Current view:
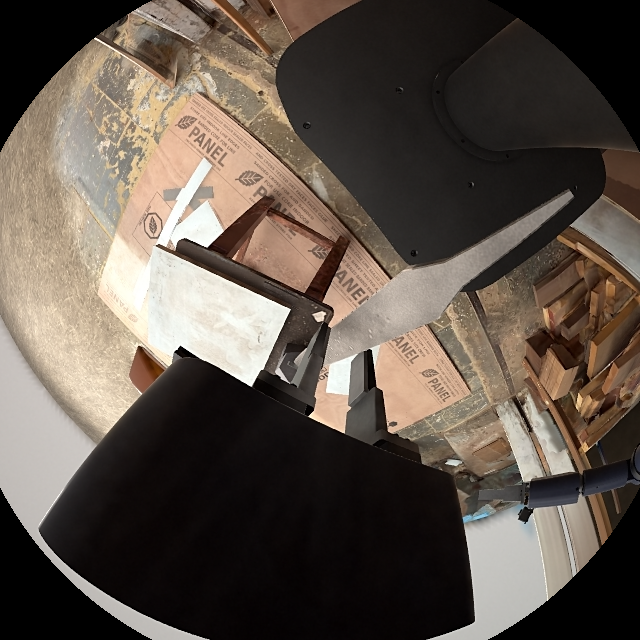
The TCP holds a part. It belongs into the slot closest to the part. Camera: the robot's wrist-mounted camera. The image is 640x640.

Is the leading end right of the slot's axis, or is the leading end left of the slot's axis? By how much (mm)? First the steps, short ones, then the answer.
Leading end at (298, 366), slot at (296, 367)
Gap along the axis ≈ 10.3 mm
Pushed straight in, it lands at (296, 367)
Its miss has a component of 0.4 px right
Scale that way ≈ 0.67 px/mm
Offset = 0.4 / 0.67 = 0.6 mm
Answer: Right, 0.6 mm
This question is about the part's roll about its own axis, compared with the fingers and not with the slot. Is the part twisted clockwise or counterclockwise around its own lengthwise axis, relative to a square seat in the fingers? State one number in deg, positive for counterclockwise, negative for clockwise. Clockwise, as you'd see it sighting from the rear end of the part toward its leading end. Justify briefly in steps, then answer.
Across its leading end, its midline runs from (294, 360) to (302, 371)
Square in the fingers, that would run from (292, 363) to (304, 369)
So it's rolled about 24° clockwise
Answer: -24
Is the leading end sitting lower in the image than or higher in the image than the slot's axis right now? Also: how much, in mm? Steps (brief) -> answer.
Leading end at (298, 366), slot at (296, 367)
Gap along the axis ≈ 10.3 mm
Pushed straight in, it lands at (296, 367)
Its miss has a component of 0.4 px down in the image
Scale that way ≈ 0.68 px/mm
Offset = 0.4 / 0.68 = 0.6 mm
Answer: Lower, 0.6 mm
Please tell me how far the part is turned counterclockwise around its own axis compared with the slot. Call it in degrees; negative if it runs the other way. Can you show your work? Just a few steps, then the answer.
Across its leading end, its midline runs from (294, 360) to (302, 371)
Matched to the slot, that would run from (292, 363) to (304, 369)
So it's rolled about 25° clockwise
Answer: -25
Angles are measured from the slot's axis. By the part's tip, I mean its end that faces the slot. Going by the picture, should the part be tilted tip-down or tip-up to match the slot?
tip-down
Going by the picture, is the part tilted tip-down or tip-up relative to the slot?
tip-up
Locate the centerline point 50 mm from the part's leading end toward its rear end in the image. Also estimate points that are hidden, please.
(306, 361)
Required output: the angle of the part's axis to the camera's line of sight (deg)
14°
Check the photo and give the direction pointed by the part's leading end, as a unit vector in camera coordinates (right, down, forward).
[-0.29, 0.30, 0.91]
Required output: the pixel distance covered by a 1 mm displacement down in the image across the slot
0.7
